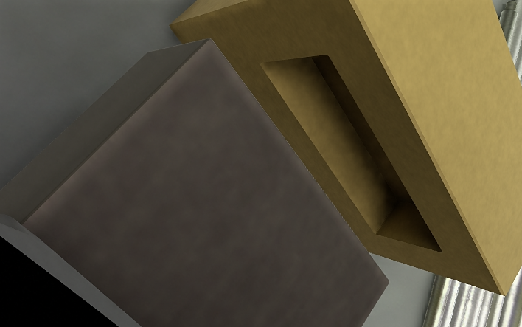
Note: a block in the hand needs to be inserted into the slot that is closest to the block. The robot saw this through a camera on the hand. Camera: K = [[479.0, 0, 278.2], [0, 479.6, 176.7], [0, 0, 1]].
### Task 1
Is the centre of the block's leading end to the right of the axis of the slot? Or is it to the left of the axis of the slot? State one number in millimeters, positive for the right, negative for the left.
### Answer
-12.6

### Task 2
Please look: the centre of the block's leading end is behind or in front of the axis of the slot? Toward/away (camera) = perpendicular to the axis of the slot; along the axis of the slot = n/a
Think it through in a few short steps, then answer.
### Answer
Leading end at x=279, y=174, slot at x=356, y=163
Gap along the axis ≈ 24.8 mm
Pushed straight in, it lands at x=343, y=98
Its miss has a component of 42.9 px toward the viewer
Scale that way ≈ 2.0 px/mm
Offset = 42.9 / 2.0 = 21.4 mm
So: In front

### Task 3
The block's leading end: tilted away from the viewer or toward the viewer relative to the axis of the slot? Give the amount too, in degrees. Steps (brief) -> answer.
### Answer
If it were straight, the block would be seen about 69° from end-on
It's seen about 69° from end-on
Its back end leans 69 - 69 = 0°
So: 0 degrees

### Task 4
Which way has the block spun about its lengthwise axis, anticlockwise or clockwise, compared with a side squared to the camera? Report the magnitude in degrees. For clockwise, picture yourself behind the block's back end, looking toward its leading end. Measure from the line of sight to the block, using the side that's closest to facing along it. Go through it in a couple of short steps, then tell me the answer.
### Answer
Across its leading end, its midline runs from x=176, y=43 to x=352, y=267
Square to the camera, that would run from x=154, y=74 to x=404, y=275
So it's rolled about 33° clockwise
So: Clockwise, 33 degrees
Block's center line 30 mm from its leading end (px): x=188, y=288
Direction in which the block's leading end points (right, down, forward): [0.59, -0.73, 0.35]
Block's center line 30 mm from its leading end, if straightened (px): x=185, y=286
